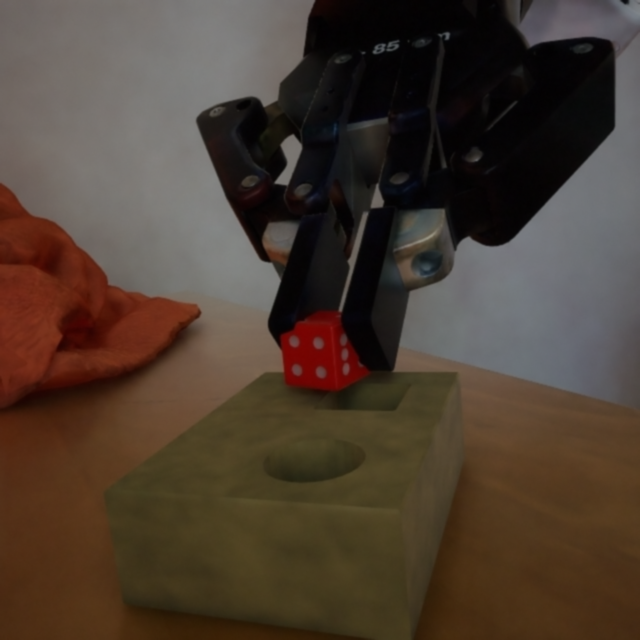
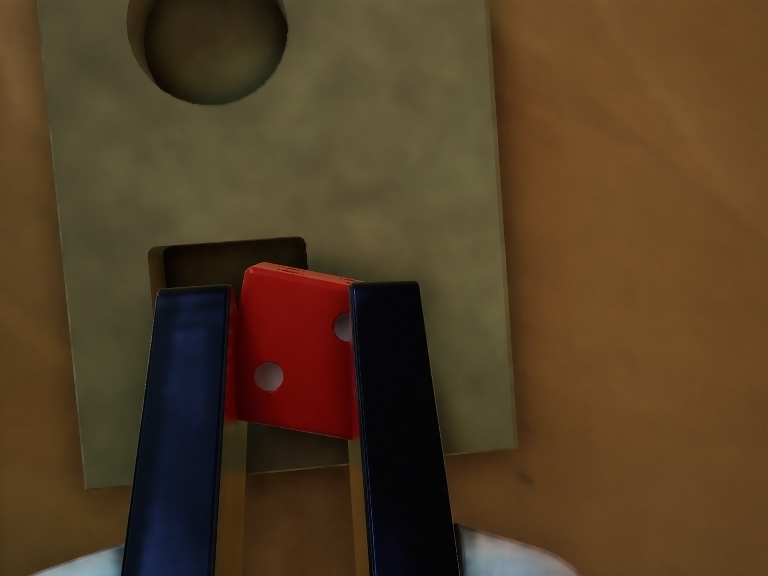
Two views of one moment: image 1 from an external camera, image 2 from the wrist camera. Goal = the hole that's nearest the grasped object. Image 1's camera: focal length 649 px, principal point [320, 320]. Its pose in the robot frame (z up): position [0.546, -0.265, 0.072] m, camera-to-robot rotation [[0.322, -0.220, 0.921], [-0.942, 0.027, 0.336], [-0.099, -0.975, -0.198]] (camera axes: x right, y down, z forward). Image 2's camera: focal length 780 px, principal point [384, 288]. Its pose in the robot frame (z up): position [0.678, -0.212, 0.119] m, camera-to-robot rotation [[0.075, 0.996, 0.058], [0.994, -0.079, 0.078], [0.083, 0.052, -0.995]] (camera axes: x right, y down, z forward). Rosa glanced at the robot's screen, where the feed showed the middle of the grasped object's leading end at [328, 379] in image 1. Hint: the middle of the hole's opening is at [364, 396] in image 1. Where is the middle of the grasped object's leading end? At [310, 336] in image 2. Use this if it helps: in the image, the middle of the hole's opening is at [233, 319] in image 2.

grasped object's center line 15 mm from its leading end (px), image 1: [323, 319]
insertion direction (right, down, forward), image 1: [0.10, 0.98, 0.20]
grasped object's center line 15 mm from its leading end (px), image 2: [308, 355]
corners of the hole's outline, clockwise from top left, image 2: [146, 247], [305, 235], [317, 389], [161, 403]
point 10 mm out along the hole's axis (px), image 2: [223, 327]
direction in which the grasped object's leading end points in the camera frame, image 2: [-0.08, -0.06, 0.99]
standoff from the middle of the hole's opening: 3.1 mm
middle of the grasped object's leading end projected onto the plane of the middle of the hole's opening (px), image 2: [311, 333]
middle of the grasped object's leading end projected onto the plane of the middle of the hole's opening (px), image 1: [329, 392]

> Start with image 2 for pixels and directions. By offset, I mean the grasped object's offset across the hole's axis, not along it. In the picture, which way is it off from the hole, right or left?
right

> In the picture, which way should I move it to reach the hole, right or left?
left

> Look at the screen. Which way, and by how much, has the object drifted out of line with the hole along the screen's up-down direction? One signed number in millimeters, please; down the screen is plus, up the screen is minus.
+1.9 mm

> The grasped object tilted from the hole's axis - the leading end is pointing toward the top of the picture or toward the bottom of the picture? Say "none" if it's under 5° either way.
none

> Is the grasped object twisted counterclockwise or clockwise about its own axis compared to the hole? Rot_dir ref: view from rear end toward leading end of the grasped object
clockwise

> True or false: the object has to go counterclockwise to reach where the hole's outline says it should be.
True.

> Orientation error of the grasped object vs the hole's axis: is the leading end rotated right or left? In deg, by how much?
0°

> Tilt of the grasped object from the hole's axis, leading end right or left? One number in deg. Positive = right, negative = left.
0

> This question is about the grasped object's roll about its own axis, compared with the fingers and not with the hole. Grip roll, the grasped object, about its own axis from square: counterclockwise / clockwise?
clockwise

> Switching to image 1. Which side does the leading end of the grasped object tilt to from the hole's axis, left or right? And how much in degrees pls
left, 1°
